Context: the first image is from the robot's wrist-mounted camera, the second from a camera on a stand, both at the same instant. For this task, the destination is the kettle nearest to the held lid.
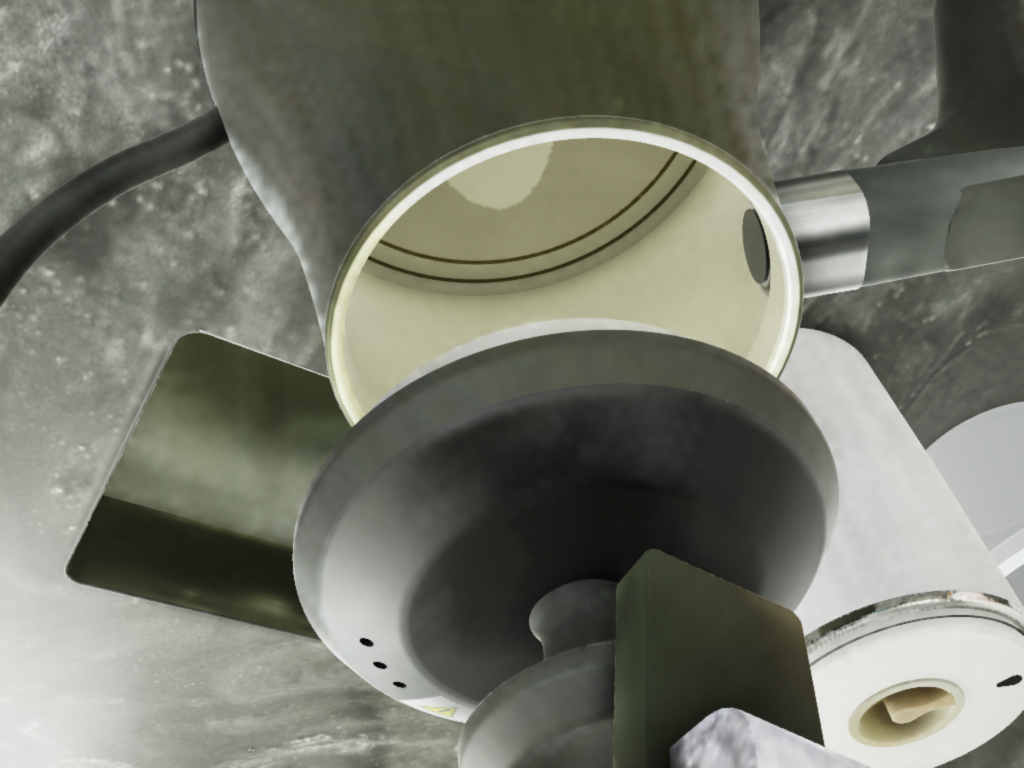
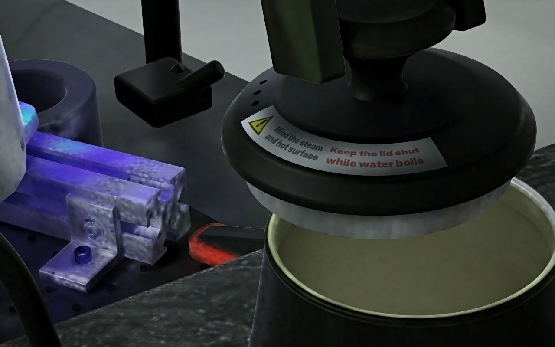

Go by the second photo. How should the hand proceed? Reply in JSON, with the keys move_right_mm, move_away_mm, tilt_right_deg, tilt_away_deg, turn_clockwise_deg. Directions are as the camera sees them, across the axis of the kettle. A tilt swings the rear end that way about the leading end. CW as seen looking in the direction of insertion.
{"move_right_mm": 9.4, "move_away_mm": 7.0, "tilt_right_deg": 0, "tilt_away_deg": 0, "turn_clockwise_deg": 0}
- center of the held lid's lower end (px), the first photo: [557, 496]
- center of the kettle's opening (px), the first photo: [569, 347]
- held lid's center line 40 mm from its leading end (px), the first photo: [608, 726]
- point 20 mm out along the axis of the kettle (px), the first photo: [591, 426]
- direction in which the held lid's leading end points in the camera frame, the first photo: [-0.12, -0.63, 0.77]
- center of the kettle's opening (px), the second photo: [413, 229]
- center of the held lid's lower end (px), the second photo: [377, 166]
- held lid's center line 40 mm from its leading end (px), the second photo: [376, 25]
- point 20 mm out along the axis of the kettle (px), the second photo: [414, 166]
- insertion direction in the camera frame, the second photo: [0.04, 0.85, 0.52]
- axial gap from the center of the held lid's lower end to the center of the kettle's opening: 24 mm
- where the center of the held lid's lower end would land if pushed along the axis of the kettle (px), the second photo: [378, 243]
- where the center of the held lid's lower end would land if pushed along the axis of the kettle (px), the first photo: [534, 396]

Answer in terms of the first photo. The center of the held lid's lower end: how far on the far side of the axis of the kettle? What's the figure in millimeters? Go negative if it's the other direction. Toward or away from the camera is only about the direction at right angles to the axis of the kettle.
9
